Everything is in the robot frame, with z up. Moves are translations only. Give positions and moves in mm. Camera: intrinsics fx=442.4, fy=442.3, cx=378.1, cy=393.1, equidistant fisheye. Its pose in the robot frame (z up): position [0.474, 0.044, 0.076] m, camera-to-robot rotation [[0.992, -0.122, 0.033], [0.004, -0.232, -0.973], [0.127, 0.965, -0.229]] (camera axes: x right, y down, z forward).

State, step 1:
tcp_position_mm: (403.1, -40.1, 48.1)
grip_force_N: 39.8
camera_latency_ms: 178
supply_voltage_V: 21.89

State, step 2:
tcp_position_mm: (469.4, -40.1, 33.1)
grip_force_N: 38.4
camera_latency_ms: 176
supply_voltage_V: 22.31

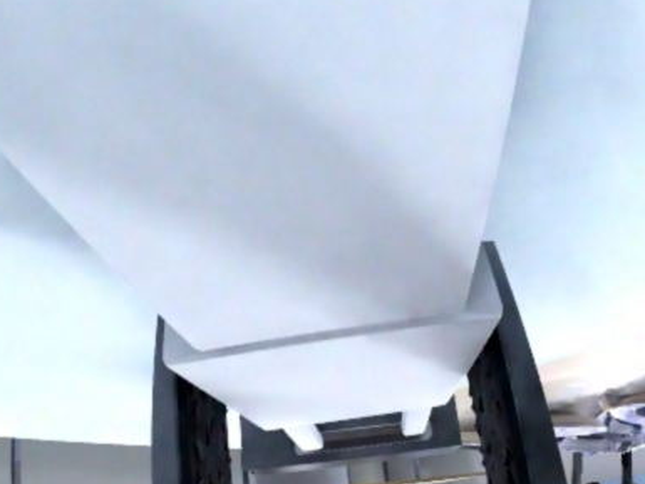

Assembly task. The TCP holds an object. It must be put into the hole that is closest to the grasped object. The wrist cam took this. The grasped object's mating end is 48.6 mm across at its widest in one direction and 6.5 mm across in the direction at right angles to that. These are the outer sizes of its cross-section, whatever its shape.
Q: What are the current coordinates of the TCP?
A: (469.4, -40.1, 33.1)

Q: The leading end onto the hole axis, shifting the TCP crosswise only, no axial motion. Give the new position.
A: (469.1, -40.1, 33.0)

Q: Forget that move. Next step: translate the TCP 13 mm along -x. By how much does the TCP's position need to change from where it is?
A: (-13.0, 0.0, 0.0)
